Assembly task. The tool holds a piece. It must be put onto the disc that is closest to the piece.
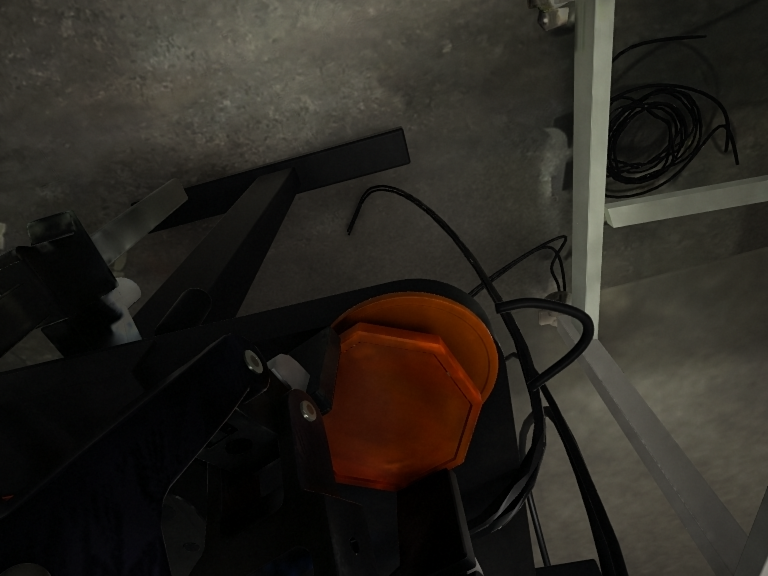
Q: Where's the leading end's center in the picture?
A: (382, 406)

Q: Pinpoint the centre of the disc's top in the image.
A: (406, 375)

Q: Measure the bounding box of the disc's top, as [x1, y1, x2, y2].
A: [313, 297, 497, 438]

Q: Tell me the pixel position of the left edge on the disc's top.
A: (313, 381)

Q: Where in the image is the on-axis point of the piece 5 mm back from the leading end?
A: (382, 416)

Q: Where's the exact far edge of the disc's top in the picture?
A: (409, 438)

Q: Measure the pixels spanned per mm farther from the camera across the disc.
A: 2.1

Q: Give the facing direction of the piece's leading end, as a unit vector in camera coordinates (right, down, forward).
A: [0.03, -0.39, 0.92]

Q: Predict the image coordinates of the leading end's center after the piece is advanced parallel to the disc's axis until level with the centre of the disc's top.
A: (382, 389)

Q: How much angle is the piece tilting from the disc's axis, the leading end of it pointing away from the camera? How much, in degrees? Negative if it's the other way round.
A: 7.3

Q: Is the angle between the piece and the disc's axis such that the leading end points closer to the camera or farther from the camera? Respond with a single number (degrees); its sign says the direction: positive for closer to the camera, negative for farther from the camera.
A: -7.3

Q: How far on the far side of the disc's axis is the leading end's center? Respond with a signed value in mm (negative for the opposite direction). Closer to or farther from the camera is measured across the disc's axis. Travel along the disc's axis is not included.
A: 6

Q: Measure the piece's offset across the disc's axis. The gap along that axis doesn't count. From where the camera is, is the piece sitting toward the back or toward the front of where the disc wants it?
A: back

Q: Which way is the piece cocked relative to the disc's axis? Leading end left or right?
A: right

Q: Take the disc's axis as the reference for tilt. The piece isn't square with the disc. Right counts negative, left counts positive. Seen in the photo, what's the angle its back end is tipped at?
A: 2.9°

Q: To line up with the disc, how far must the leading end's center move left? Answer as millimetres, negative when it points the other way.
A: -9

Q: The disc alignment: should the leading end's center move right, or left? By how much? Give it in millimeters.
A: 9 mm right
